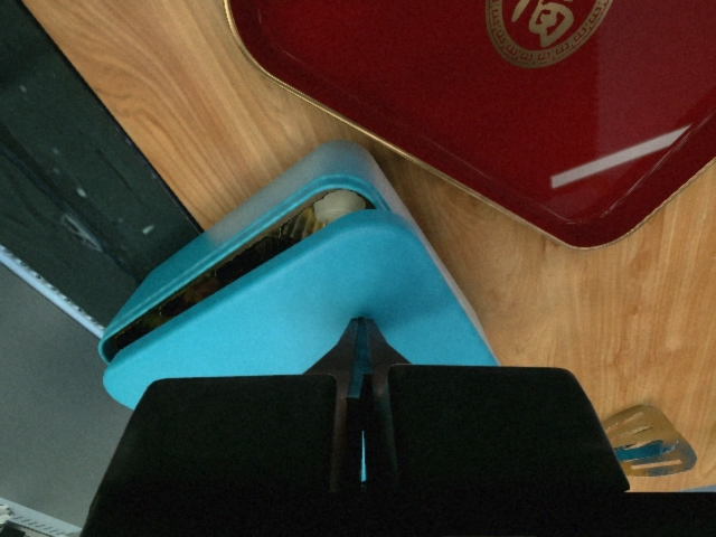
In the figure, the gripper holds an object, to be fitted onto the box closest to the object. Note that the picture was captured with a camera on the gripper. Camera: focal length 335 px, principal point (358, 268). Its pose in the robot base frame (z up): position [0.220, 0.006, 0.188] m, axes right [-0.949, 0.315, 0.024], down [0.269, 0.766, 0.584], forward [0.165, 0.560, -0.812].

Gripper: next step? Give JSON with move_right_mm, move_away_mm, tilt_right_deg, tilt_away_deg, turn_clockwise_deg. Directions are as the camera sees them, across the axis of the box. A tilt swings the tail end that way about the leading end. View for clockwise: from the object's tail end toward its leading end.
{"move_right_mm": -11.6, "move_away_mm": -8.3, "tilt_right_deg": 0, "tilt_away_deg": 0, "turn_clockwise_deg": -2}

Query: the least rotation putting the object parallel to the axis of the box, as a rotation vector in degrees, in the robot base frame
[0, 0, 0]

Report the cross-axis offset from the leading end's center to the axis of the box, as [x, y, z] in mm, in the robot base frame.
[7.2, -12.3, 0.0]

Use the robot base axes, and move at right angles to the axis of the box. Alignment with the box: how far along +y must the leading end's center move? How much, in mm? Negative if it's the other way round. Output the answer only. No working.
-12.3

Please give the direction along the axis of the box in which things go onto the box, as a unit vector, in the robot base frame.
[0.00, 0.00, -1.00]

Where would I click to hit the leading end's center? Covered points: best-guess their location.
(333, 389)

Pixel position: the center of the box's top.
(314, 373)

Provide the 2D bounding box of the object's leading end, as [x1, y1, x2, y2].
[94, 186, 529, 482]

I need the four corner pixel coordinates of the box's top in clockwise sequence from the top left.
(81, 350), (350, 162), (513, 392), (298, 470)

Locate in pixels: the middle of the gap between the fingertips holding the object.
(360, 316)

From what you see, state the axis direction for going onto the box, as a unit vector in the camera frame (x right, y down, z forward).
[-0.02, -0.58, 0.81]

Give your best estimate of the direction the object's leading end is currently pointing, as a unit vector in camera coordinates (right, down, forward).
[-0.03, -0.59, 0.81]

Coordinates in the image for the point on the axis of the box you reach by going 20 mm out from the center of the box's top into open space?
(312, 403)

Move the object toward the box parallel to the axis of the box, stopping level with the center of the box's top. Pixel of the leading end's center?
(333, 382)

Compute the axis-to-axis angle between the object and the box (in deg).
1°
